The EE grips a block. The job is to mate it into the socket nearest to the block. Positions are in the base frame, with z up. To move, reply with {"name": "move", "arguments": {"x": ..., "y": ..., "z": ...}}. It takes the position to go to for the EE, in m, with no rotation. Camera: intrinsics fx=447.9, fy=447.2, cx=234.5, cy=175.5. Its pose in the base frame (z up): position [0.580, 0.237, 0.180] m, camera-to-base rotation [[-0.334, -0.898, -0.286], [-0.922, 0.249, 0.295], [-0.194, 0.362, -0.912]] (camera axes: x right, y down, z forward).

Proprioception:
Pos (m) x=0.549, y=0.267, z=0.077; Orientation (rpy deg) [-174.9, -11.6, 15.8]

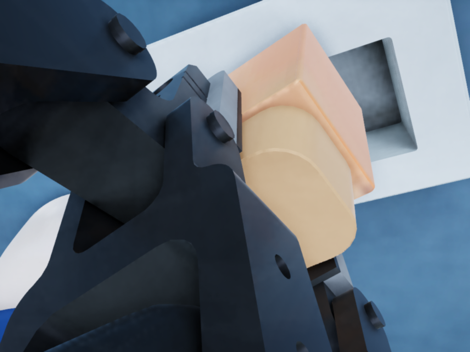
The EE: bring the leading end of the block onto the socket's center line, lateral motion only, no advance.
{"name": "move", "arguments": {"x": 0.541, "y": 0.254, "z": 0.077}}
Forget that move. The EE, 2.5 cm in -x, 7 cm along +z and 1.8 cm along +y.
{"name": "move", "arguments": {"x": 0.524, "y": 0.285, "z": 0.147}}
